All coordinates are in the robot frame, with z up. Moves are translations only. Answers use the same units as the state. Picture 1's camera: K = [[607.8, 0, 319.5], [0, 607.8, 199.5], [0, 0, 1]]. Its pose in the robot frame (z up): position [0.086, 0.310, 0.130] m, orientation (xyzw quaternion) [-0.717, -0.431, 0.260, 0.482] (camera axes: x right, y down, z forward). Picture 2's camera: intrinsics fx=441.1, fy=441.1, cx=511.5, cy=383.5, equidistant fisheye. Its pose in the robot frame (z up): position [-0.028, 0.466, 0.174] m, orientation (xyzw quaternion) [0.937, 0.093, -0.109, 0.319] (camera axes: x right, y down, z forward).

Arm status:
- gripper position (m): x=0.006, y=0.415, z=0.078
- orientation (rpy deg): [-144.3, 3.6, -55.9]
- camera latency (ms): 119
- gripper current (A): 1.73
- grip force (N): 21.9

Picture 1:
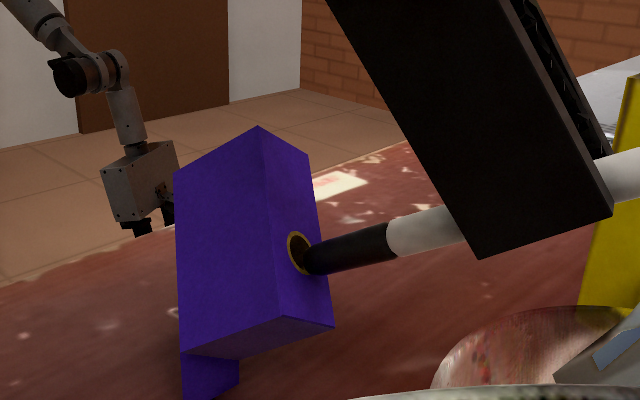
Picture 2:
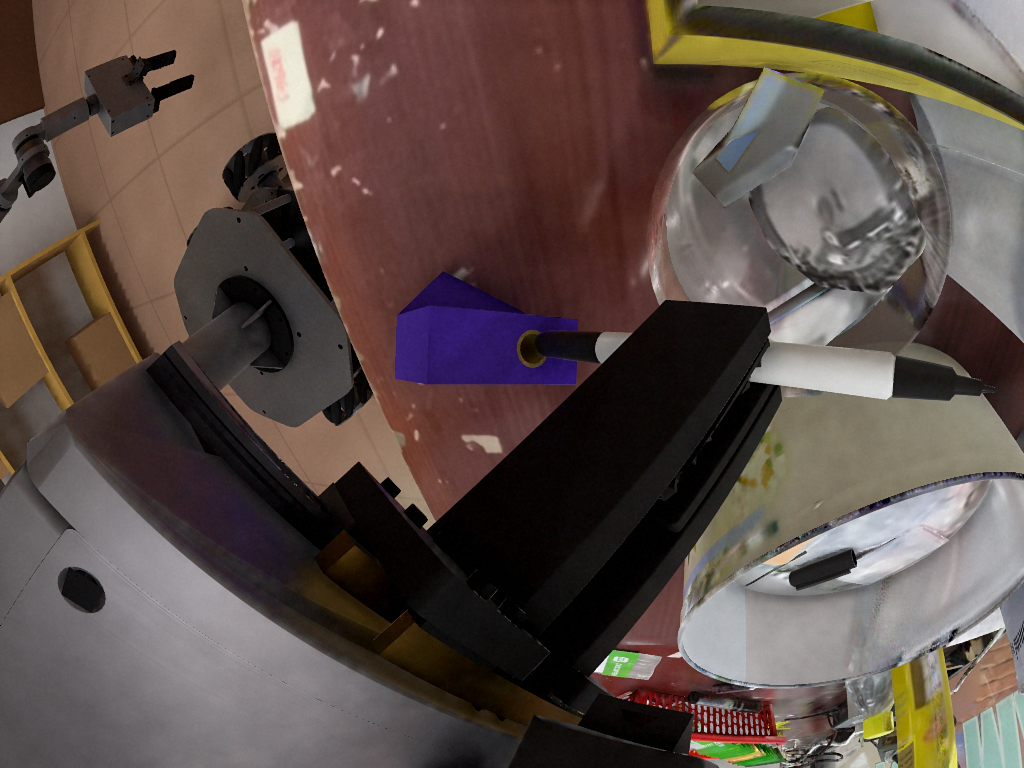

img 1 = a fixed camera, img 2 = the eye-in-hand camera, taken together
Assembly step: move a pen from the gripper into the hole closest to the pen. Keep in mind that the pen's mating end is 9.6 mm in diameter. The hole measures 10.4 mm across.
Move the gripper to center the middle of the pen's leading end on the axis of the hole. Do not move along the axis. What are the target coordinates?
x=0.004, y=0.414, z=0.081
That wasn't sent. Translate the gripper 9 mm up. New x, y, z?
x=0.006, y=0.415, z=0.087
